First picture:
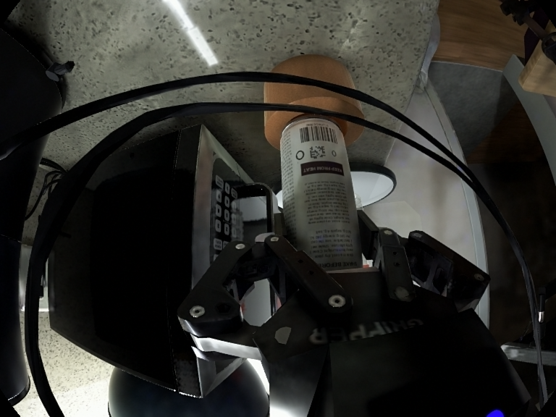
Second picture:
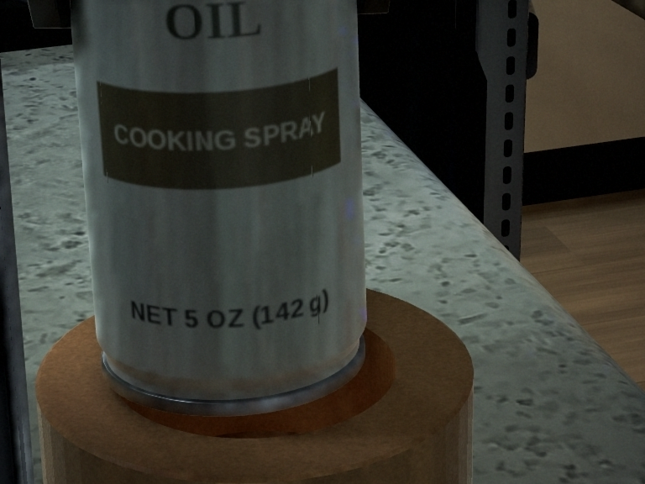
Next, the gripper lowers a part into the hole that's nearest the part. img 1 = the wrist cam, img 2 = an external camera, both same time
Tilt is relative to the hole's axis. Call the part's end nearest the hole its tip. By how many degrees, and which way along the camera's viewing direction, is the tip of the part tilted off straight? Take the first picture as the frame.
3.6° away from the camera
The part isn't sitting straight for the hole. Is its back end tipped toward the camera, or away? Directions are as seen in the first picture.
Toward
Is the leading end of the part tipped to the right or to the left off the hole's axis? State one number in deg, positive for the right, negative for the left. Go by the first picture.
+0.2
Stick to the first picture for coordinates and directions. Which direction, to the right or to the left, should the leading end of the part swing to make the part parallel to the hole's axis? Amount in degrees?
Left, 0.2 deg
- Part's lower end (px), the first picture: (311, 134)
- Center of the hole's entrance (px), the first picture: (315, 131)
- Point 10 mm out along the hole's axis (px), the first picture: (317, 141)
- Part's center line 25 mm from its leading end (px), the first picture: (314, 159)
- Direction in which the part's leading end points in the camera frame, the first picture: [-0.03, -0.94, 0.33]
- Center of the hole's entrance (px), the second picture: (254, 367)
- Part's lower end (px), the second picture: (233, 360)
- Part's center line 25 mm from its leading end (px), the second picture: (227, 243)
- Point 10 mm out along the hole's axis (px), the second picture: (253, 323)
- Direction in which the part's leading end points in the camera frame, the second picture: [0.04, 0.93, 0.36]
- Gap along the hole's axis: 2.4 mm
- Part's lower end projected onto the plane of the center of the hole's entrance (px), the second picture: (234, 371)
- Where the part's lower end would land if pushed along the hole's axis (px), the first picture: (310, 132)
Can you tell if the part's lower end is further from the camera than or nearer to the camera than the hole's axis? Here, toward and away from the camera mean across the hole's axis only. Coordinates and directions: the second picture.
Nearer
